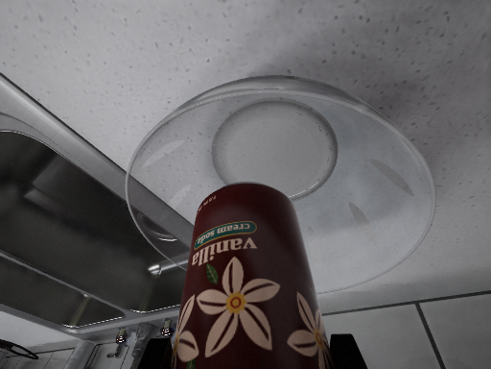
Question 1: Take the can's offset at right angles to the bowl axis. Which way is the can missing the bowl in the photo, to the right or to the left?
It's missing it to the left.
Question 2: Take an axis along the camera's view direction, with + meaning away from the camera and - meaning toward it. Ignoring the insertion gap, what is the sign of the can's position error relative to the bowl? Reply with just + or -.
-
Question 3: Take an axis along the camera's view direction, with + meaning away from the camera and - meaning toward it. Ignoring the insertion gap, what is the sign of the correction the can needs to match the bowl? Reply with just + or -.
+
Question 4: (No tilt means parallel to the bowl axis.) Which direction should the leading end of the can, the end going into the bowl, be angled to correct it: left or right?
right
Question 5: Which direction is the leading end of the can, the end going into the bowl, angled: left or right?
left
